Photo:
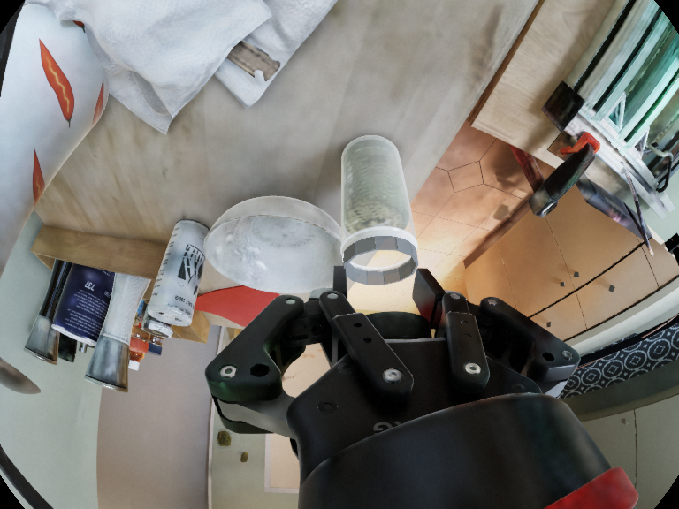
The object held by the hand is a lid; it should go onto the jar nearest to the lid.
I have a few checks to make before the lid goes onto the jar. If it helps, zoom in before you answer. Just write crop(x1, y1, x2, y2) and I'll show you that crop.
crop(300, 230, 440, 370)
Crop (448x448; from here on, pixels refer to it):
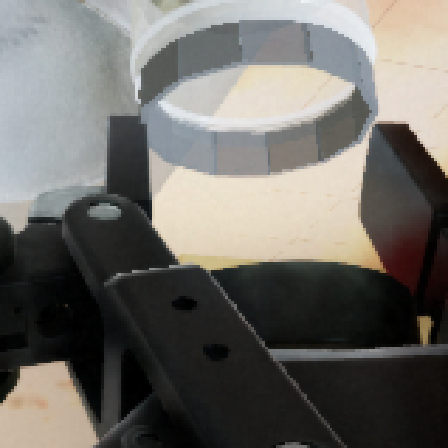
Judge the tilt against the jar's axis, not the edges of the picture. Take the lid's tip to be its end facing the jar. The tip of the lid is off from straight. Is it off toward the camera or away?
away
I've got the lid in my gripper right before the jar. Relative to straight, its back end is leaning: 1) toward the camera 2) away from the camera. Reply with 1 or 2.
1
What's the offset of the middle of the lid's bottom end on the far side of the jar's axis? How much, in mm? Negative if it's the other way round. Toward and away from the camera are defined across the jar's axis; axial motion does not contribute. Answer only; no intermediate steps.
6.4
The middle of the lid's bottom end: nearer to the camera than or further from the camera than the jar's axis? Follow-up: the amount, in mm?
Further, 6.4 mm
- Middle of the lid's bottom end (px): x=271, y=326
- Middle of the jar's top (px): x=257, y=125
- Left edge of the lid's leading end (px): x=126, y=337
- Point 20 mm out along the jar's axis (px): x=265, y=226
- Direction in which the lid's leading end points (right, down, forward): [0.01, -0.77, 0.63]
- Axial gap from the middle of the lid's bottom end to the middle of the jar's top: 36.3 mm
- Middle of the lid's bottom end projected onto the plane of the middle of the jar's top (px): x=259, y=141
